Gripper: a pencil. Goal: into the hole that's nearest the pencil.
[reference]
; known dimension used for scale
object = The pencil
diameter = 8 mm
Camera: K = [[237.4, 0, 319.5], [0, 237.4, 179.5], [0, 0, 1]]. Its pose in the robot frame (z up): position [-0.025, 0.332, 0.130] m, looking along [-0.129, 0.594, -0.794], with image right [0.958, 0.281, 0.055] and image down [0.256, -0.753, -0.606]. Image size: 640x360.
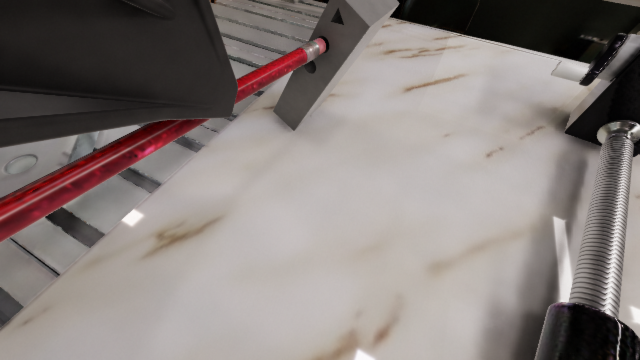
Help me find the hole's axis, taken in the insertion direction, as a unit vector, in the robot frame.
[0.25, 0.97, 0.00]

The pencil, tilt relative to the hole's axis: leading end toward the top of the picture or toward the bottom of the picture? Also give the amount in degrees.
3° down

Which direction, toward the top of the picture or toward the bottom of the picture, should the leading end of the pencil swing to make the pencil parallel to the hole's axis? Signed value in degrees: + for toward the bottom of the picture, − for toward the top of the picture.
-3

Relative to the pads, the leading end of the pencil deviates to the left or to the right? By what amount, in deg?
0°

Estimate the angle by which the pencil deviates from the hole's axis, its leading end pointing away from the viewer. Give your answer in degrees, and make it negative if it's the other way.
2

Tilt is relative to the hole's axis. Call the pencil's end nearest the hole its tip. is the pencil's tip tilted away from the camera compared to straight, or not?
yes

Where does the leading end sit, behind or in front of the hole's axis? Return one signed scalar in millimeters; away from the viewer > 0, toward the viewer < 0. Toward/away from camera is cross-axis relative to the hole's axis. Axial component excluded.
0.1

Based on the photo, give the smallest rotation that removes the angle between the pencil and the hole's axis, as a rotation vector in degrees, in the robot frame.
[4, -1, 1]

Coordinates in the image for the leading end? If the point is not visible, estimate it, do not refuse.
[321, 45]

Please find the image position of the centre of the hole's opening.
[322, 44]

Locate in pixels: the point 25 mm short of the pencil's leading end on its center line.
[294, 59]

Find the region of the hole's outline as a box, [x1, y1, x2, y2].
[315, 35, 329, 53]

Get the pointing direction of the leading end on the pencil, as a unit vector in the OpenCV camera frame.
[0.52, -0.62, 0.59]

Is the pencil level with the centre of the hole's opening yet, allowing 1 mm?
yes

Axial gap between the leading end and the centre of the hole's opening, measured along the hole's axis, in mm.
0.9 mm

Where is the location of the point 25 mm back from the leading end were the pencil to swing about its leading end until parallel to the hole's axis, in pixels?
[294, 63]

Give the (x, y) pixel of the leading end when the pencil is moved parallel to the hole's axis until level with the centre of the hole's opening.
[322, 44]

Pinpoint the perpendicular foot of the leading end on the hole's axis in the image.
[321, 45]
